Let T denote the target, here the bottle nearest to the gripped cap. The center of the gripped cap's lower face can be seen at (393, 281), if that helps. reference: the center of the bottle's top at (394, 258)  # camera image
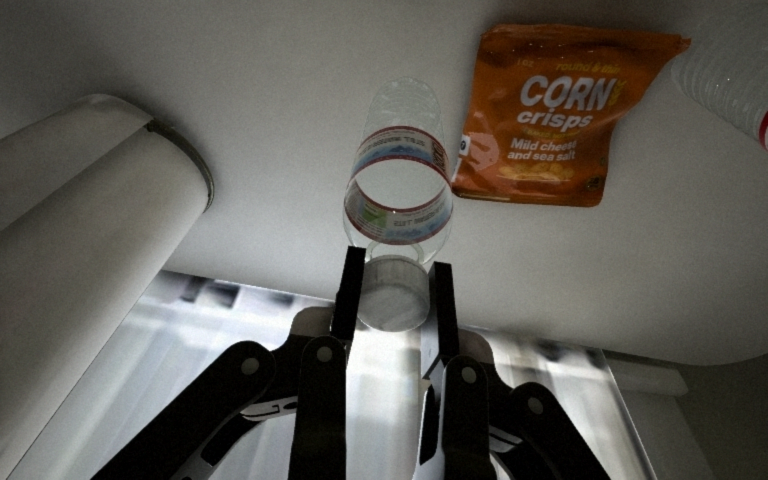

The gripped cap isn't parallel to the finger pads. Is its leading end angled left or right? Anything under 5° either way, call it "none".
none

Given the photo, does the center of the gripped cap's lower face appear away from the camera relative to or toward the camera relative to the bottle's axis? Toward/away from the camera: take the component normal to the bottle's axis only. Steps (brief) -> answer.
Leading end at (393, 281), bottle at (394, 258)
Gap along the axis ≈ 30.6 mm
Pushed straight on, it lands at (396, 229)
Its miss has a component of 28.5 px toward the camera
Scale that way ≈ 1.47 px/mm
Offset = 28.5 / 1.47 = 19.4 mm
=> toward

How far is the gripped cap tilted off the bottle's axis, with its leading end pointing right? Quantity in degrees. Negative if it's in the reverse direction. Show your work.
Leading end at (393, 281)
10 mm back along its center line: (392, 300)
If it were straight, that would be at (391, 302)
The difference has a component of 0.5 px right
At about 2.68 px/mm, that's 0.5 / 2.68 = 0.2 mm
Its back end leans asin(0.2 / 10) = 1° that way, so its leading end points left
=> -1

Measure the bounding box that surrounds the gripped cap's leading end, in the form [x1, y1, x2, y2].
[357, 254, 428, 305]

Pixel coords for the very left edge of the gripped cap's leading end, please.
(357, 279)

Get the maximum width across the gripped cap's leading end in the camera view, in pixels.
71

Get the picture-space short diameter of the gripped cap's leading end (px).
51

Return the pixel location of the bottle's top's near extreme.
(396, 236)

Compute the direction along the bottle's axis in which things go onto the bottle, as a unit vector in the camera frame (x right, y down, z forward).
[0.07, -0.69, 0.72]
